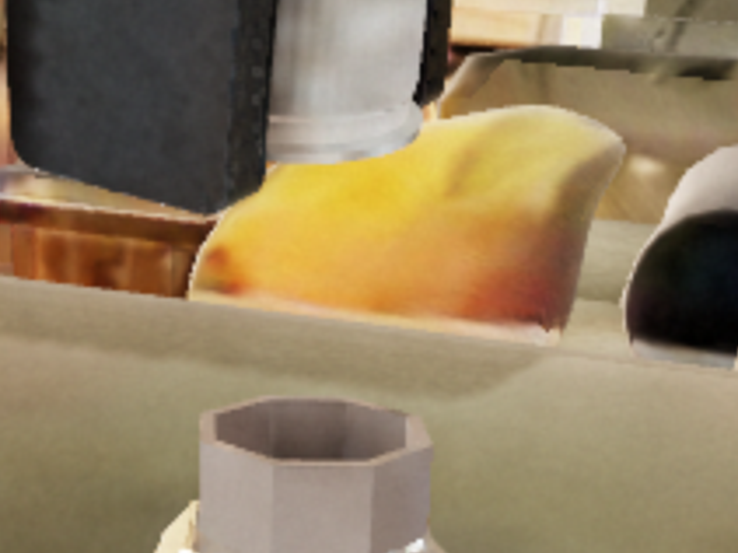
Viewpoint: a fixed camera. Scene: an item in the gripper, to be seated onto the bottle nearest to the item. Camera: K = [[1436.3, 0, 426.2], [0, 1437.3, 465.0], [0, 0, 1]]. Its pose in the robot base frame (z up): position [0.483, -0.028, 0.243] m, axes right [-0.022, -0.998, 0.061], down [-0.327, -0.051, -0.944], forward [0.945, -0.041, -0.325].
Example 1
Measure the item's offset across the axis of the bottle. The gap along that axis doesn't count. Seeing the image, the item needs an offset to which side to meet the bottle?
The right
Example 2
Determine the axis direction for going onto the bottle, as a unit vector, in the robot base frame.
[0.00, 0.00, -1.00]
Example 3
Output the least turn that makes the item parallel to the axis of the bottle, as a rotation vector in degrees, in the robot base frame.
[-3, 11, 0]
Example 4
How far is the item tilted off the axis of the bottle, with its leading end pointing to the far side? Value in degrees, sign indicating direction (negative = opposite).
11
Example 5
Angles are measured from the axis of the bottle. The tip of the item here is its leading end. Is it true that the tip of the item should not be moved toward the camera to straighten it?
No
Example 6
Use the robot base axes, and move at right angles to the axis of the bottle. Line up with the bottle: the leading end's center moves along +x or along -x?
-x
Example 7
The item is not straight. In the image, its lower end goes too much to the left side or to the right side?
left
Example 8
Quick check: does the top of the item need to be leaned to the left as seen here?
Yes.
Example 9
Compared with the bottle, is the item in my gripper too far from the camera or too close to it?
It's too far from the camera.
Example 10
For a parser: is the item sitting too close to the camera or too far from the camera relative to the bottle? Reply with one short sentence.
It is too far from the camera.
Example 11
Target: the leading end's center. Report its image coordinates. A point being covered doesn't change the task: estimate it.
[261, 111]
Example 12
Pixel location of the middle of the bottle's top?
[314, 428]
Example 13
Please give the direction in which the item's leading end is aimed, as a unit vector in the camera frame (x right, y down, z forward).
[-0.12, 0.86, 0.50]
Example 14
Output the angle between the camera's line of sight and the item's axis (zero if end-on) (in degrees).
73°
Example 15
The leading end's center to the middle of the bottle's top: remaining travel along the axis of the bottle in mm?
31 mm
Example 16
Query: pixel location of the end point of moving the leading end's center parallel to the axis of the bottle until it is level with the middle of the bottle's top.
[254, 419]
